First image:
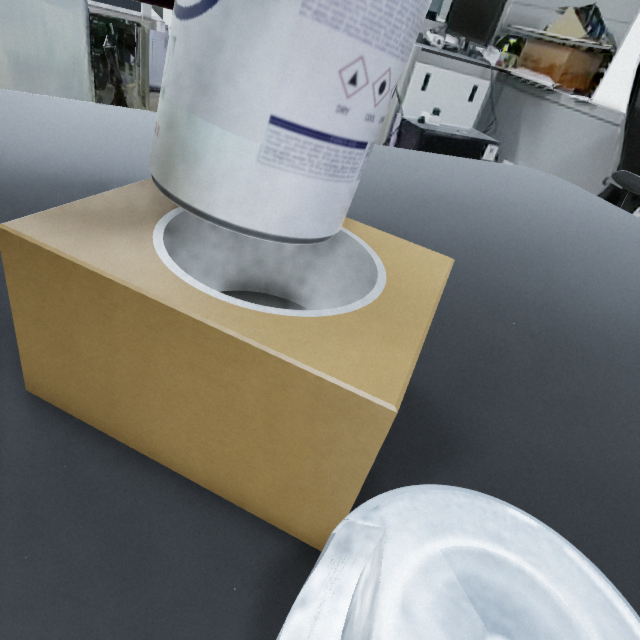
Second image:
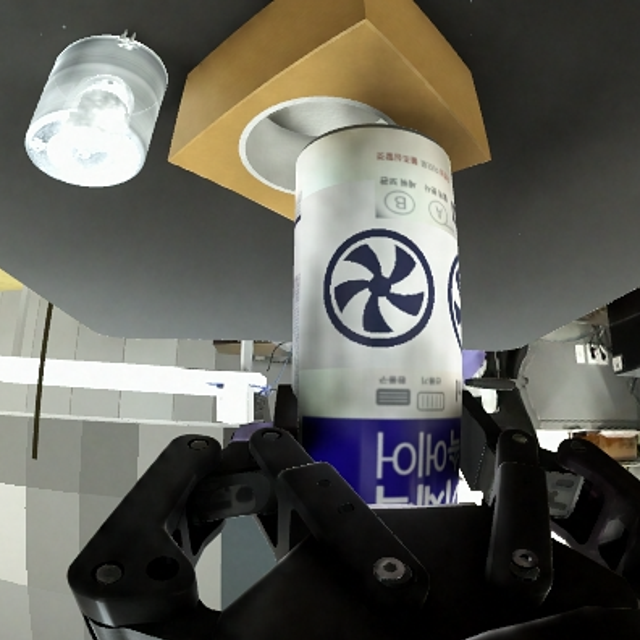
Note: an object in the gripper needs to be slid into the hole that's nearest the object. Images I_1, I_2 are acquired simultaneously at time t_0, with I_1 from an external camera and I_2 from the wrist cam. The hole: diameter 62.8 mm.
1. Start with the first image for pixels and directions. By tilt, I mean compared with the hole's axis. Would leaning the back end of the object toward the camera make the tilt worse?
No

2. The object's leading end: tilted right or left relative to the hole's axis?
Left

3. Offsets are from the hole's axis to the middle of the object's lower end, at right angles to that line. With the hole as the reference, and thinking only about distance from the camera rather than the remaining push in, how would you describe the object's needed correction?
Closer to the camera
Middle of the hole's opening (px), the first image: (275, 247)
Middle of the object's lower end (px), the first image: (248, 200)
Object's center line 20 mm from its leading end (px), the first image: (266, 136)
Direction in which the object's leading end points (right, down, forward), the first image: [-0.34, 0.80, 0.49]
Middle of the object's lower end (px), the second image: (373, 163)
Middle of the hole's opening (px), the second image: (323, 154)
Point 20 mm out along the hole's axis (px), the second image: (322, 194)
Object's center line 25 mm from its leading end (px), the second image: (375, 219)
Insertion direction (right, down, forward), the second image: [0.03, -0.99, 0.15]
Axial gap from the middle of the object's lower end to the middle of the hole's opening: 5.9 mm
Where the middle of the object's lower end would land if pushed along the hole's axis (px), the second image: (372, 151)
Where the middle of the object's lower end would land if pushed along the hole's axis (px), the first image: (246, 217)

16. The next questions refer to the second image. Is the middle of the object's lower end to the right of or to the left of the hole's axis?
Right

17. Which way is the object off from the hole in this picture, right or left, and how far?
Right, 19.8 mm
